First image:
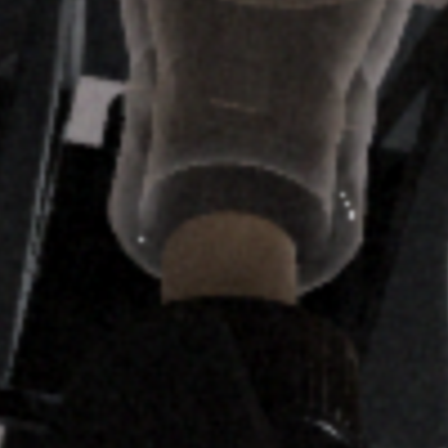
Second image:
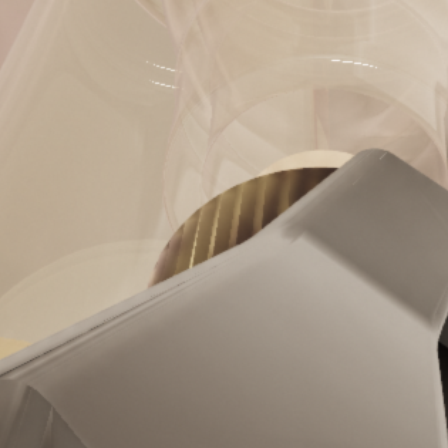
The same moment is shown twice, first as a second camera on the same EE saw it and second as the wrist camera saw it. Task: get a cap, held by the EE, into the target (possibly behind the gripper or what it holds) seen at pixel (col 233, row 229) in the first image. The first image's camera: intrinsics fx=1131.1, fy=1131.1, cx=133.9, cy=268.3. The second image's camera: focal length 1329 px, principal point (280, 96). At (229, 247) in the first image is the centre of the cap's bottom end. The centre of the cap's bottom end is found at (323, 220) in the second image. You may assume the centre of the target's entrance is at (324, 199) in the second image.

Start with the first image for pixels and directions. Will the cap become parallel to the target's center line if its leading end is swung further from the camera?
yes

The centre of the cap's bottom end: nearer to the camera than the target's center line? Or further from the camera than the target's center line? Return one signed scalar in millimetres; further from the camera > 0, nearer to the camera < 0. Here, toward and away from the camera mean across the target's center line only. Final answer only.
0

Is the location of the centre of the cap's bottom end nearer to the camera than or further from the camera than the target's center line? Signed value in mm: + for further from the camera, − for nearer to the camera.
0

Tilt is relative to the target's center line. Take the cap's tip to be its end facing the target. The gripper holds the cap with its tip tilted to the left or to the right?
The tip is tilted to the left.

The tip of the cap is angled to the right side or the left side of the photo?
It is angled to the left side.
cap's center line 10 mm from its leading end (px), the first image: (228, 321)
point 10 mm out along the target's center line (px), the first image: (224, 298)
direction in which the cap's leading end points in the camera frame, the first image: [0.06, -0.83, 0.55]
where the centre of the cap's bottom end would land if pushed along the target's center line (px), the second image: (323, 201)
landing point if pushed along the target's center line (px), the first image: (231, 228)
